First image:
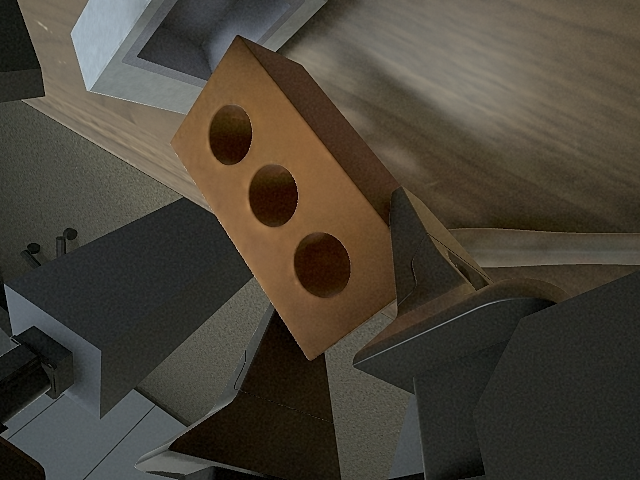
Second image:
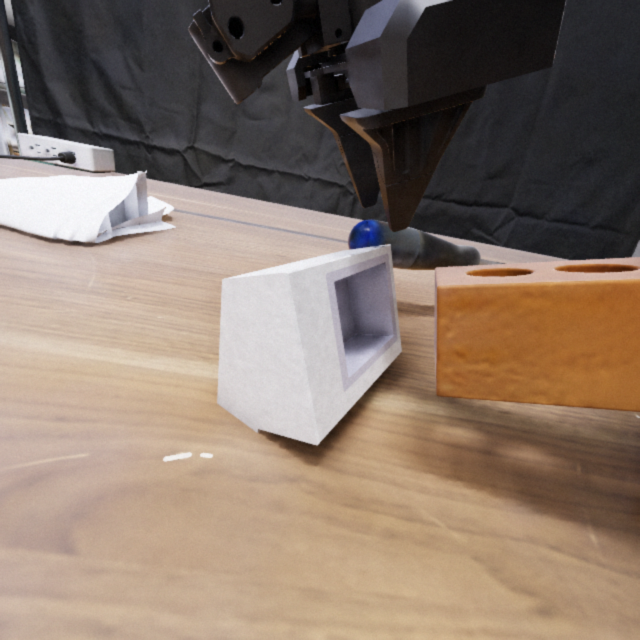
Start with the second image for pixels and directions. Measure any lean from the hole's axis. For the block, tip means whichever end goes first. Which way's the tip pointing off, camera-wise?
Toward the camera.
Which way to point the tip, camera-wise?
Away from the camera.
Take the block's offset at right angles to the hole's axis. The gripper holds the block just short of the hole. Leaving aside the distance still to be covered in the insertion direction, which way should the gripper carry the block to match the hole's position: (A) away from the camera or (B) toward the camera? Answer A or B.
A
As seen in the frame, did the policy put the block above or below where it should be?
Below
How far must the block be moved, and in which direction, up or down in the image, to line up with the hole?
3.9 mm up
